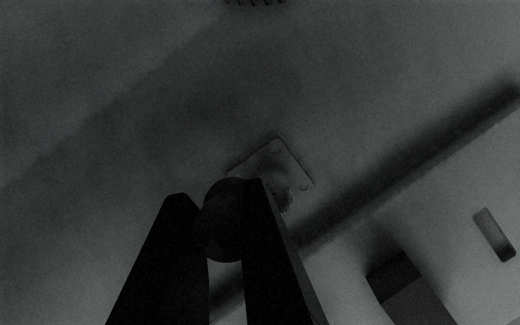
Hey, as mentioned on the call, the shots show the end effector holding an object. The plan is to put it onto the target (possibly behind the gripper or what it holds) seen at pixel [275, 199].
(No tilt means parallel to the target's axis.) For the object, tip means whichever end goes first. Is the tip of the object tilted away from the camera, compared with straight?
No
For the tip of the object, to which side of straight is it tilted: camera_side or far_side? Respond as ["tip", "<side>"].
["tip", "camera_side"]
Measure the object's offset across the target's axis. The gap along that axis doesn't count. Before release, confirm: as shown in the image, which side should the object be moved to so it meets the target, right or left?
Right
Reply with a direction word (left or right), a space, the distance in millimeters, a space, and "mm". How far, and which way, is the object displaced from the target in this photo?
left 9 mm
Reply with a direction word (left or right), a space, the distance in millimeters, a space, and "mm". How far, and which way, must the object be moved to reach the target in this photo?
right 9 mm
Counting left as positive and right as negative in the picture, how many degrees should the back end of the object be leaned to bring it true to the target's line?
-14°
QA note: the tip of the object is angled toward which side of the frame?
Right
